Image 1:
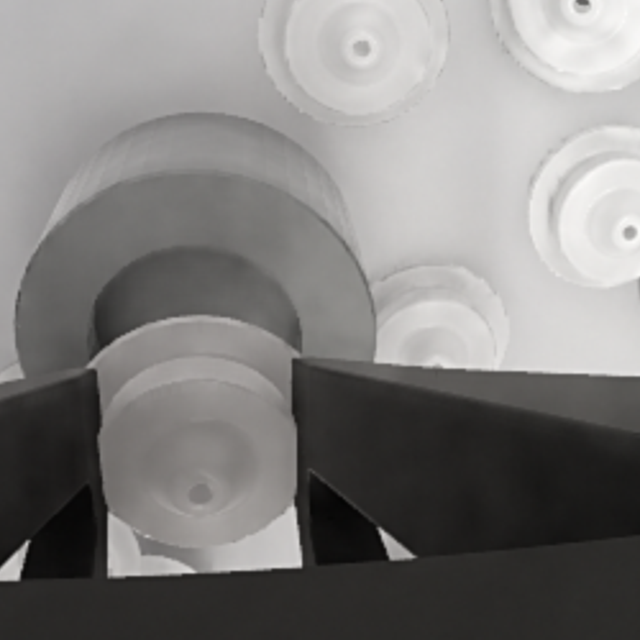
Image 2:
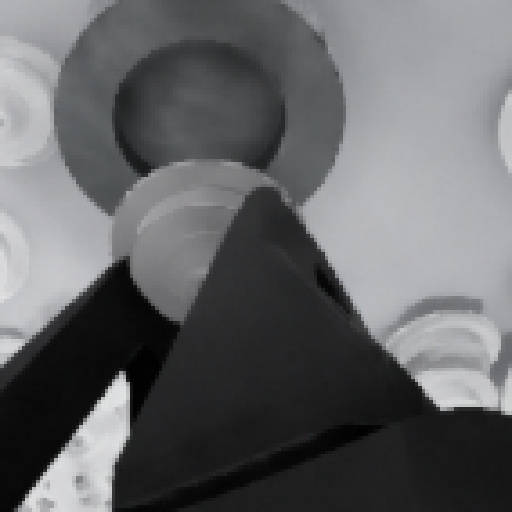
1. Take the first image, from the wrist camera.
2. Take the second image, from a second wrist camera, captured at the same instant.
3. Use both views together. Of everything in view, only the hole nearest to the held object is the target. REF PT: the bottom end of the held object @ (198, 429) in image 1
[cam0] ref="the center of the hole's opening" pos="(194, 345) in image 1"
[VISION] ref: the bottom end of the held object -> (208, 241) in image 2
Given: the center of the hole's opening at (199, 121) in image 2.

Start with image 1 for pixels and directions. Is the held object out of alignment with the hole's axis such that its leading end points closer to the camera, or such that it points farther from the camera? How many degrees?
Farther, 1°
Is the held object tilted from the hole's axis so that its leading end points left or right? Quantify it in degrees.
Left, 3°
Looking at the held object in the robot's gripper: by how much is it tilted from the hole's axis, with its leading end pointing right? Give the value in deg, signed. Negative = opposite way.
-3
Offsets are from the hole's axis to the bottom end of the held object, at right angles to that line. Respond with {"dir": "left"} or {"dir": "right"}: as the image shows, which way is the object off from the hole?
{"dir": "right"}
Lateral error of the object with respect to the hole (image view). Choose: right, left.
Right
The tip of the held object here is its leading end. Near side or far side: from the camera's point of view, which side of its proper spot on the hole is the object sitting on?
Near side
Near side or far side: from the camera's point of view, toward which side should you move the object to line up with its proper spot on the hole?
Far side
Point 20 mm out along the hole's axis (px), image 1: (186, 425)
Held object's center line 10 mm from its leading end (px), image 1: (199, 484)
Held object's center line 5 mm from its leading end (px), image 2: (207, 260)
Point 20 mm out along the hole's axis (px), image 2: (198, 172)
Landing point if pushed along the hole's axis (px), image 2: (207, 154)
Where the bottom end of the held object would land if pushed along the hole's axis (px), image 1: (207, 305)
